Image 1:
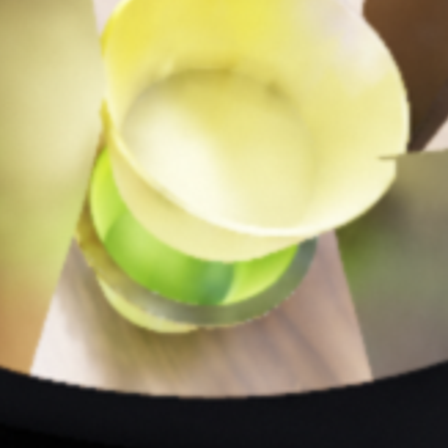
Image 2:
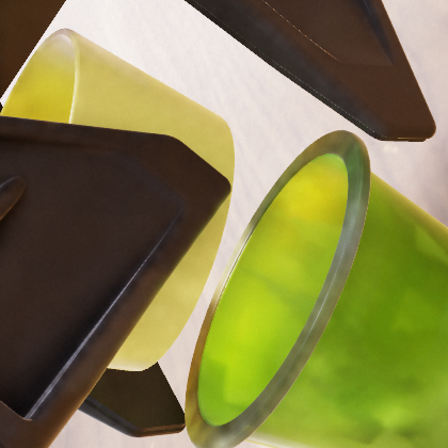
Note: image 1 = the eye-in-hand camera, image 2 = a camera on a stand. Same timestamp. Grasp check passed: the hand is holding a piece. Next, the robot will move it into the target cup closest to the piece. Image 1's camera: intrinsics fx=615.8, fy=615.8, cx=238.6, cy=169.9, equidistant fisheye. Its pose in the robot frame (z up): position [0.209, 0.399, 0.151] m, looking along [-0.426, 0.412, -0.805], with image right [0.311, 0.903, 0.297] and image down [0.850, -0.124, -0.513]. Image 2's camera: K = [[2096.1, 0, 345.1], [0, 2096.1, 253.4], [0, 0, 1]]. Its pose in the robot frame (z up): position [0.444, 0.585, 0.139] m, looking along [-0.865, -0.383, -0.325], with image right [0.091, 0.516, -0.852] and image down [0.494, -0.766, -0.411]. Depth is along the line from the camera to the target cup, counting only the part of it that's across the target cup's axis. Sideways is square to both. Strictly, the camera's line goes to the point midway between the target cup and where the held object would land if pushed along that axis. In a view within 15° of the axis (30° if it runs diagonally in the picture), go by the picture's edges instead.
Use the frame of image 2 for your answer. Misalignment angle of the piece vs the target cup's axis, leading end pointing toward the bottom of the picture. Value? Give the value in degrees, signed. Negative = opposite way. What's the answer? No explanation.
-6
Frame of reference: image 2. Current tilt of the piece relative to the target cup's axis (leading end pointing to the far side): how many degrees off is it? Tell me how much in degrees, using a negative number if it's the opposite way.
3
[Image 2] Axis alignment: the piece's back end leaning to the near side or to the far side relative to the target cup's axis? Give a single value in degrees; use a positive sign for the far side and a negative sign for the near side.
-3
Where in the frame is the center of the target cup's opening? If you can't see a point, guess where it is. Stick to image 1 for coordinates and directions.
[200, 200]
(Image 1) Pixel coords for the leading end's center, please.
[220, 156]
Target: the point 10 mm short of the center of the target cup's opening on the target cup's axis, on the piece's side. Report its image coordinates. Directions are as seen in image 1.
[212, 176]
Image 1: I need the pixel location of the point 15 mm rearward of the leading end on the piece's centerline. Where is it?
[240, 118]
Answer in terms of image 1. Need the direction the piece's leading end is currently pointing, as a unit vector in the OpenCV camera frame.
[-0.26, 0.42, 0.87]
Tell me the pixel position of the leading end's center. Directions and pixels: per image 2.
[175, 242]
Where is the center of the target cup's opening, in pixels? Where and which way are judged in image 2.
[268, 287]
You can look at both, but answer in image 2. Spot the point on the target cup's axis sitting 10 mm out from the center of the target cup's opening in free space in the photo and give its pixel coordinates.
[214, 261]
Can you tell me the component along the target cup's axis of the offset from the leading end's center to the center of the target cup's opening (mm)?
17.0
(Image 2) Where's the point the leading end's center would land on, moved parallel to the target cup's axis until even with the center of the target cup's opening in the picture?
[268, 286]
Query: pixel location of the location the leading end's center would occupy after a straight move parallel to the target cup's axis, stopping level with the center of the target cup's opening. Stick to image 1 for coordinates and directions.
[198, 198]
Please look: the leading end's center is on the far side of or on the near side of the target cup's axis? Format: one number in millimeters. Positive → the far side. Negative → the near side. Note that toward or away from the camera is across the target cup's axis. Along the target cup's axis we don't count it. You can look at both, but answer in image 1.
0.3
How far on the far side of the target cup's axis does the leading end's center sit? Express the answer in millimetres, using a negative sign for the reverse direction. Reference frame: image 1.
0.3
